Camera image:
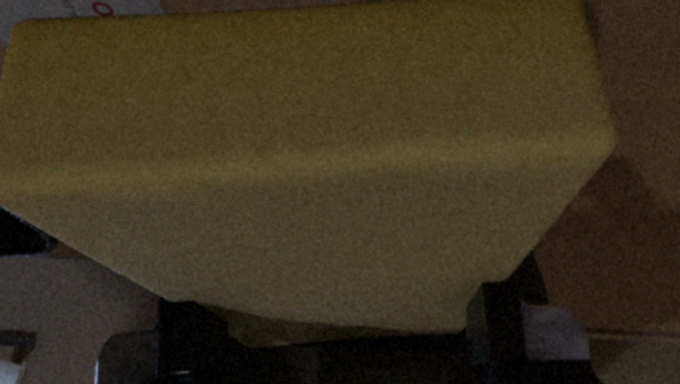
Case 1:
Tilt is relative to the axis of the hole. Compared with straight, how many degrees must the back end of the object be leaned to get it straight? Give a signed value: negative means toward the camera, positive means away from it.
+5°
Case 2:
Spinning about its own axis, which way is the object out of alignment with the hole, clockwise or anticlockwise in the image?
It's out anticlockwise.
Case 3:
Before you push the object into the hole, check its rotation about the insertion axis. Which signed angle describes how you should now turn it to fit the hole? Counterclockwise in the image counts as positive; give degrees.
-6°
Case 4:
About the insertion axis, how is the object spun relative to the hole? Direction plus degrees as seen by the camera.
CCW 6°
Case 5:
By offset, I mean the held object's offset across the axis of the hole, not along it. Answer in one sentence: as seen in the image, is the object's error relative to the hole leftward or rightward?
Its error is leftward.
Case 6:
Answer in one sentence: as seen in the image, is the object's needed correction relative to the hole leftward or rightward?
Its needed correction is rightward.
